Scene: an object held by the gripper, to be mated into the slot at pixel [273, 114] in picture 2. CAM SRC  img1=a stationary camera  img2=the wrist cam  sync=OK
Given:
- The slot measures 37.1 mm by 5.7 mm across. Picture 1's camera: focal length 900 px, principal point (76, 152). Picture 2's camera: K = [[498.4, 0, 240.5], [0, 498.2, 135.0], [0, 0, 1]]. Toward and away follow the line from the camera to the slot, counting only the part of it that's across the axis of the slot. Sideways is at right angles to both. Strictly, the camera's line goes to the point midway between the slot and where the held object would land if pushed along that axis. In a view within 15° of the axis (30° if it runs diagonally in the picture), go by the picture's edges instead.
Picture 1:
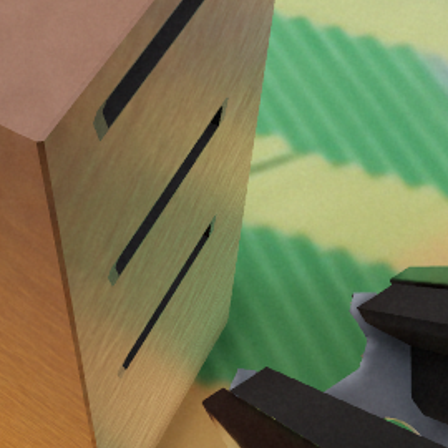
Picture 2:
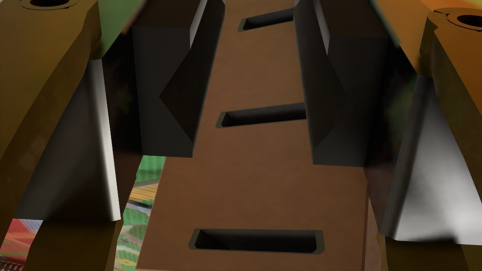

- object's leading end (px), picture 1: (295, 331)
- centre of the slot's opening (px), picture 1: (171, 188)
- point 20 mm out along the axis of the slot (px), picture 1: (281, 239)
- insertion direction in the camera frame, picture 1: [-0.84, -0.40, 0.36]
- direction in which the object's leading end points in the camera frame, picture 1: [-0.52, -0.78, 0.34]
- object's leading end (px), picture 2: (259, 10)
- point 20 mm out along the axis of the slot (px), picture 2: (244, 77)
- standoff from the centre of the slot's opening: 27.2 mm
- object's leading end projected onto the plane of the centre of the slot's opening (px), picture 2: (296, 67)
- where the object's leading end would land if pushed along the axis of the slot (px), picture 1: (156, 260)
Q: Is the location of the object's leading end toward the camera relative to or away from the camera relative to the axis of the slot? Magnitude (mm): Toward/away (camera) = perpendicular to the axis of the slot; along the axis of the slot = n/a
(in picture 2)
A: 10.3 mm away
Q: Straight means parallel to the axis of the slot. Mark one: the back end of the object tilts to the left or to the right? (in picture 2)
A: right
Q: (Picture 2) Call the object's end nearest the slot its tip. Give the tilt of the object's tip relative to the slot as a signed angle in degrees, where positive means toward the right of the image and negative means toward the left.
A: -29°
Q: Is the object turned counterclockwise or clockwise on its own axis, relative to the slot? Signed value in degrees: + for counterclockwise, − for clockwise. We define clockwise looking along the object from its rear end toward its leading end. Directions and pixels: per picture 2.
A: 10
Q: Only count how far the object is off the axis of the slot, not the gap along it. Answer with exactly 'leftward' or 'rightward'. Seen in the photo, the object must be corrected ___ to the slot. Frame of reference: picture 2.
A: leftward
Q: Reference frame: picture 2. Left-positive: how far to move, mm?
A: 14.2 mm
